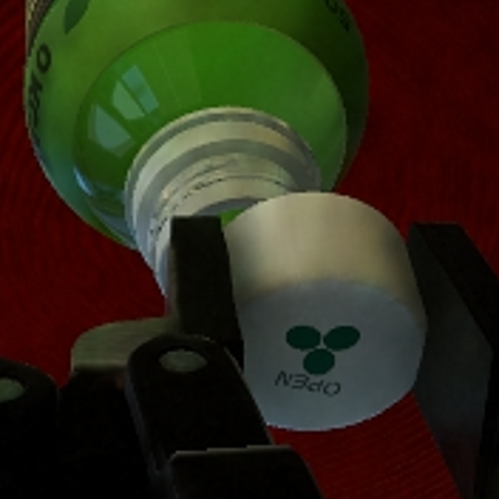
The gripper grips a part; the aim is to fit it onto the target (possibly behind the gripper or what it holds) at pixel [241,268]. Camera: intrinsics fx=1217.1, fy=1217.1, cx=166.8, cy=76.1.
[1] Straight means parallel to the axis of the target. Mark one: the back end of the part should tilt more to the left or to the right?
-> right
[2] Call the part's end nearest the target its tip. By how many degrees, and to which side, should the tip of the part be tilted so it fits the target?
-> 5° to the left
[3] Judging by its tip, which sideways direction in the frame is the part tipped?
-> Right
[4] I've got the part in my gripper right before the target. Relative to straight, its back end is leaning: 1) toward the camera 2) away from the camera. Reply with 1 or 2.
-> 2
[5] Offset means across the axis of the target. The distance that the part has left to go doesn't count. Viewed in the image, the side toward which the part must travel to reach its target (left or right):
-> Left
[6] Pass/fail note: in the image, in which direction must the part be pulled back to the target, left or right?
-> Left
